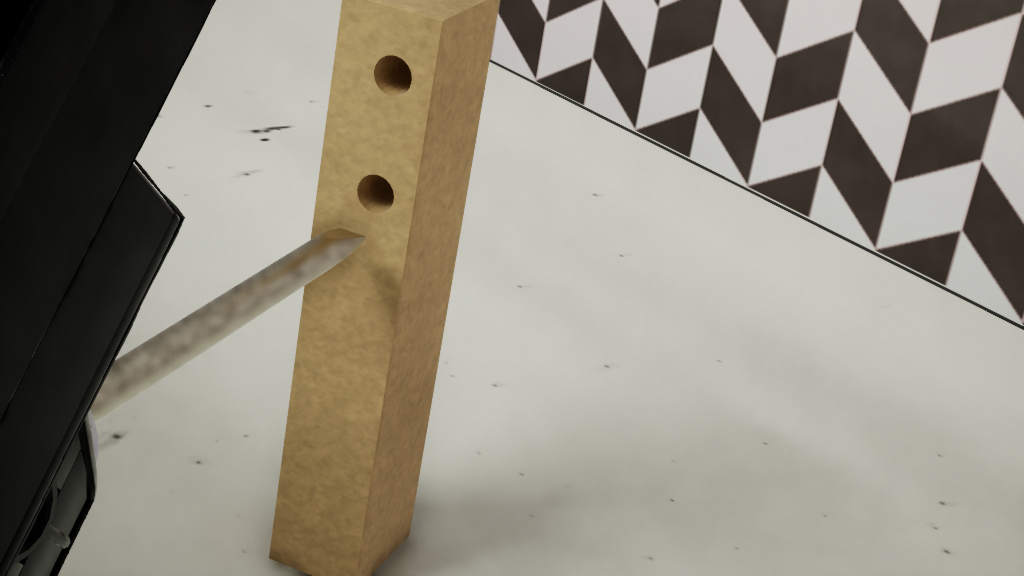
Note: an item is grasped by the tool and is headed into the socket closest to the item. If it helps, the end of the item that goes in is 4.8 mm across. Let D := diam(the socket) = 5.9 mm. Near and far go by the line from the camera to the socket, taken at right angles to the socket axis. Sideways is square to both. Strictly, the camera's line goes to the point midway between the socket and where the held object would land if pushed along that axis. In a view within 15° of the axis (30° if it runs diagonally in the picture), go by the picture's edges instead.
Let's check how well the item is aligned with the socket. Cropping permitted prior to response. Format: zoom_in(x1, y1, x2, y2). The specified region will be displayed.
zoom_in(220, 130, 410, 320)
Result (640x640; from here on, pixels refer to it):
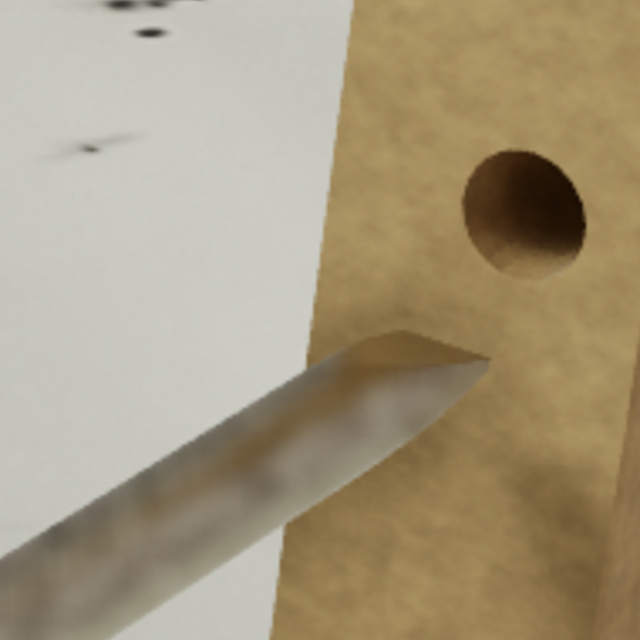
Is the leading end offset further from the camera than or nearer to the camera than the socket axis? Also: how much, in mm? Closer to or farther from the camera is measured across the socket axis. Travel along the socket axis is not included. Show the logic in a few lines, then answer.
Leading end at (445, 350), socket at (523, 215)
Gap along the axis ≈ 5.4 mm
Pushed straight in, it lands at (503, 312)
Its miss has a component of 69.7 px further from the camera
Scale that way ≈ 19.77 px/mm
Offset = 69.7 / 19.77 = 3.5 mm
Answer: Further, 3.5 mm
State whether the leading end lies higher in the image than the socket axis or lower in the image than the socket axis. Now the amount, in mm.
Lower, 3.0 mm
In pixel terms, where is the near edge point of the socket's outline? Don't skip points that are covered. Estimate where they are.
(573, 183)
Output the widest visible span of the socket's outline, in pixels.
137 px
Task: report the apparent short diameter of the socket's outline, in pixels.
116 px
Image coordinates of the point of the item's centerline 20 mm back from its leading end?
(212, 498)
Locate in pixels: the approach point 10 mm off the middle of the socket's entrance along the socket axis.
(415, 283)
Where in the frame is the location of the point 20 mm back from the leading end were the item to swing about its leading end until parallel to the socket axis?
(212, 502)
